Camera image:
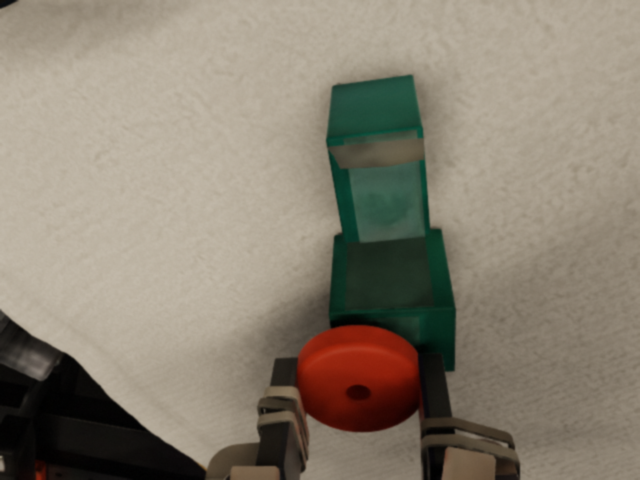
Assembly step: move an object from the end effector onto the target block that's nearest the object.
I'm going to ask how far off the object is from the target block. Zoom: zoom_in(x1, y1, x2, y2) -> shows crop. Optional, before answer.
zoom_in(220, 110, 590, 480)
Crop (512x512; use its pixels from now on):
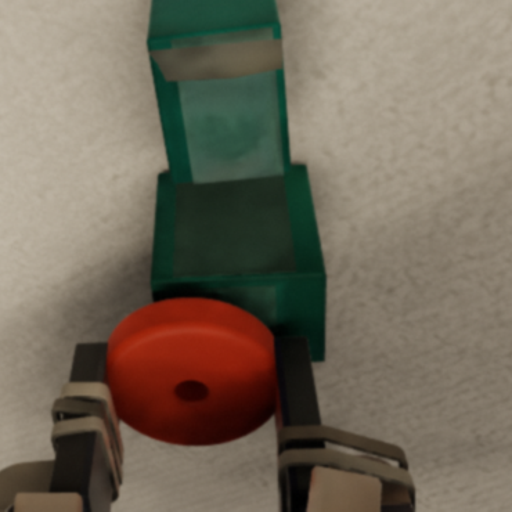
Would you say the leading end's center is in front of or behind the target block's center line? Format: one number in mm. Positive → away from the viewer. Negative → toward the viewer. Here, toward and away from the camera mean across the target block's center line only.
+3.8
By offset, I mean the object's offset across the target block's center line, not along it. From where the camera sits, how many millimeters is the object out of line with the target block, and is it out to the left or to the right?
10.0 mm, to the left
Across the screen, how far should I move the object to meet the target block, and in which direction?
10.0 mm to the right
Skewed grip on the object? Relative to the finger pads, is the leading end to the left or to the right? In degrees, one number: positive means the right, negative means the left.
+1
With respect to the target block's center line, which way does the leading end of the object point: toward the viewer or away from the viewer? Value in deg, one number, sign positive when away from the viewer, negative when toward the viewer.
0
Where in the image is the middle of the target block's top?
(240, 327)
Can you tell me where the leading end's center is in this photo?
(192, 357)
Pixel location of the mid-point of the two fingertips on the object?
(192, 373)
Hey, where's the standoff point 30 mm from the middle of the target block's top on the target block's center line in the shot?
(246, 451)
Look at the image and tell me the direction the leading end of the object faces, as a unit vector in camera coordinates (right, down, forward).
[0.07, -0.58, 0.81]
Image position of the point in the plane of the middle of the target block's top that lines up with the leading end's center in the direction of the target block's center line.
(192, 340)
